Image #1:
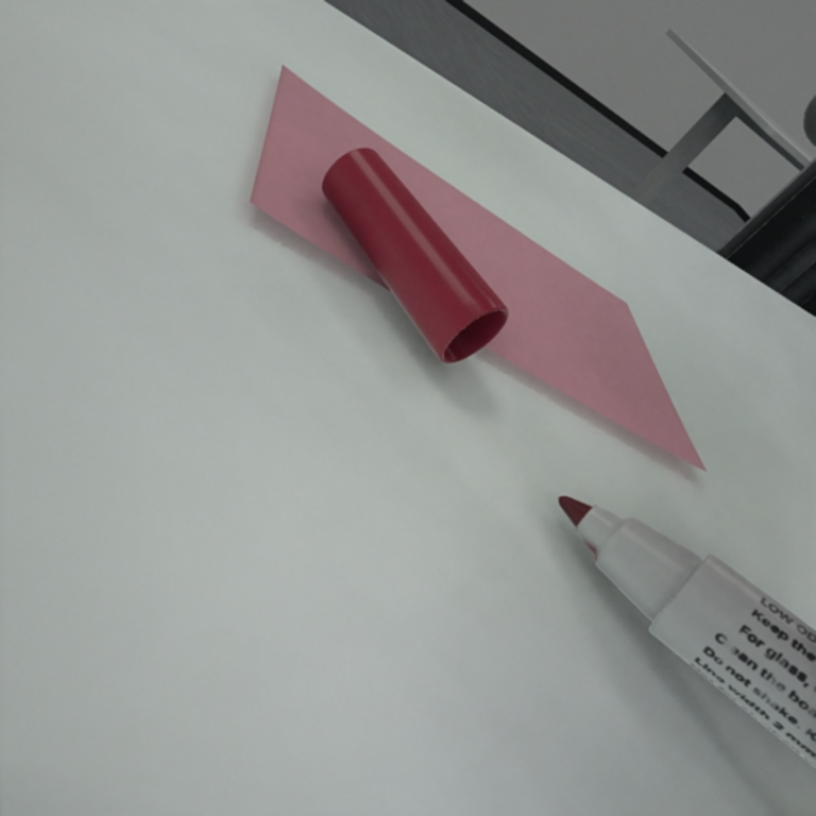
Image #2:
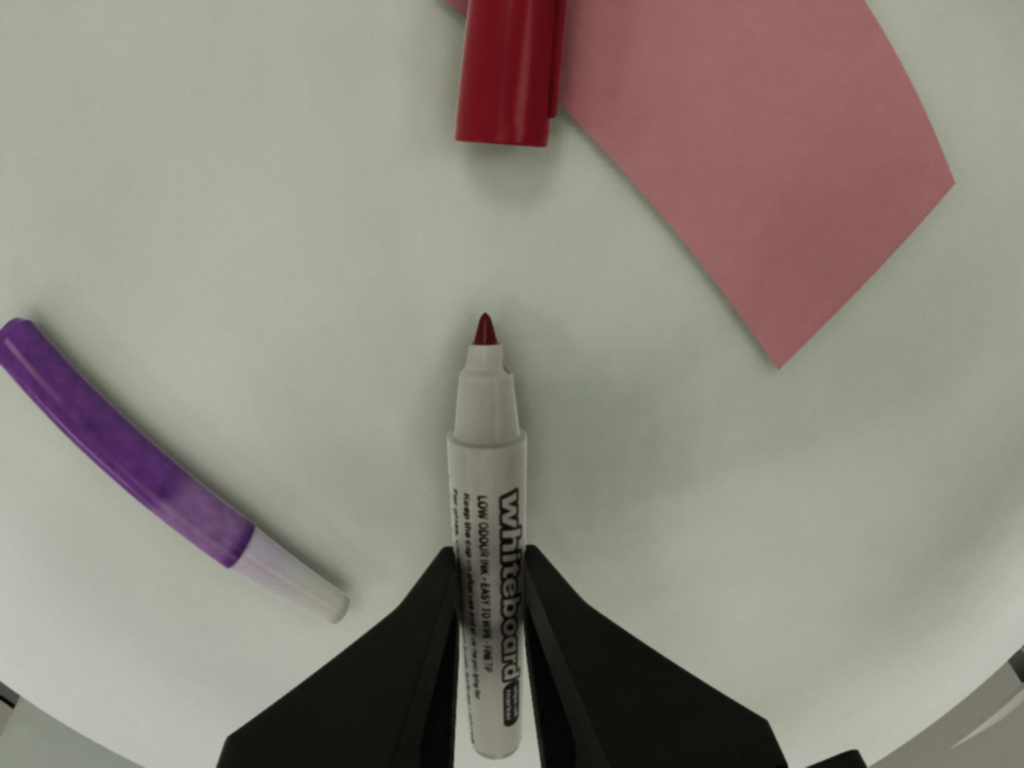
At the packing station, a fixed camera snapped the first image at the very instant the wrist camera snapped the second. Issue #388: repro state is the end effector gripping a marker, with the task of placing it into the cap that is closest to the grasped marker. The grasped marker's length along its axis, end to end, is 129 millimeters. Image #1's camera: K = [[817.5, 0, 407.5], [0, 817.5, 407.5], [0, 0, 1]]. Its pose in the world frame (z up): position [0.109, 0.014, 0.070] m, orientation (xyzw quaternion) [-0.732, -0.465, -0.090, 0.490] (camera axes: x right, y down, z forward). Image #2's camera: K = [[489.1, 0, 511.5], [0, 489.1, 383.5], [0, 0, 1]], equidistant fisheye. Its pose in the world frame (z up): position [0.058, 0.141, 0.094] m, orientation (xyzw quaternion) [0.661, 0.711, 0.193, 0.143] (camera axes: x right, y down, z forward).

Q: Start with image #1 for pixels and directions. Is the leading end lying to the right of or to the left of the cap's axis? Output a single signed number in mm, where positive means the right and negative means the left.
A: -5.5
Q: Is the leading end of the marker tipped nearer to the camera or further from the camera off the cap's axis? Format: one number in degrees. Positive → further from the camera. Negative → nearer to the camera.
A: 3
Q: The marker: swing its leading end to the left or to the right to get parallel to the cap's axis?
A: Right
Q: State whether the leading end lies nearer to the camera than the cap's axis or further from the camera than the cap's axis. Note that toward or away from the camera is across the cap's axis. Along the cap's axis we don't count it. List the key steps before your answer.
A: Image #1: leading end at (557, 496), cap at (475, 336)
Image #2: leading end at (485, 311), cap at (501, 144)
Let g be the gap along the axis, d the offset away from image #1's camera, and s the offset to the right in image #1
s ≈ -5.5 mm
In image #1 it looks 31.0 mm out along the axis: 0.94 g + 0.34 d + 0.01 s = 31.0
In image #2 it looks -0.5 mm across the axis (right is positive): 0.88 d + 0.47 s = -0.5
Solving: g = 32.2 mm, d = 2.4 mm
=> Further
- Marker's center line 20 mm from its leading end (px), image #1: (653, 571)
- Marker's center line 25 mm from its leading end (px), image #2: (486, 434)
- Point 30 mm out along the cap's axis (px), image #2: (488, 311)
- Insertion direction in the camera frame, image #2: [0.08, -0.88, -0.46]
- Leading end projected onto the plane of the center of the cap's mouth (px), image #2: (498, 144)
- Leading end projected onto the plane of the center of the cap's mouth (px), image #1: (454, 358)
